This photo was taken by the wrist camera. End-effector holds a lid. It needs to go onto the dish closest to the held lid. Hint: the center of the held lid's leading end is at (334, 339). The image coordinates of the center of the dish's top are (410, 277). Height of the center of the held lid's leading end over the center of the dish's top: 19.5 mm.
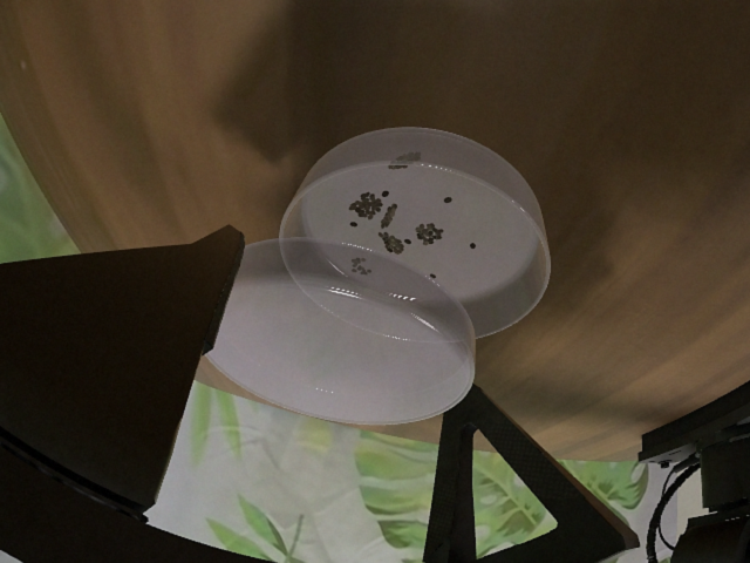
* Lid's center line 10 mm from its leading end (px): (327, 366)
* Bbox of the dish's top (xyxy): [281, 162, 550, 343]
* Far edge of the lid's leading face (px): (329, 391)
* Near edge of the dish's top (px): (448, 167)
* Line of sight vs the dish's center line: 53°
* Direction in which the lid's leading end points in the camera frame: [0.14, -0.75, 0.65]
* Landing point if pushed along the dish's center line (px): (347, 292)
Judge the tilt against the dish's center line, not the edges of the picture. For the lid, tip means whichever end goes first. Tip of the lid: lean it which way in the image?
Right
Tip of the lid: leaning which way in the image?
Left
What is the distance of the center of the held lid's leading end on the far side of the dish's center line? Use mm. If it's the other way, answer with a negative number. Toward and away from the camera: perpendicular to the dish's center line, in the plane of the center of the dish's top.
+17.5
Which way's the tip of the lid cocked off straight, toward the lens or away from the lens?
Away
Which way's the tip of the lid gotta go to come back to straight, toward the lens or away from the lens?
Toward
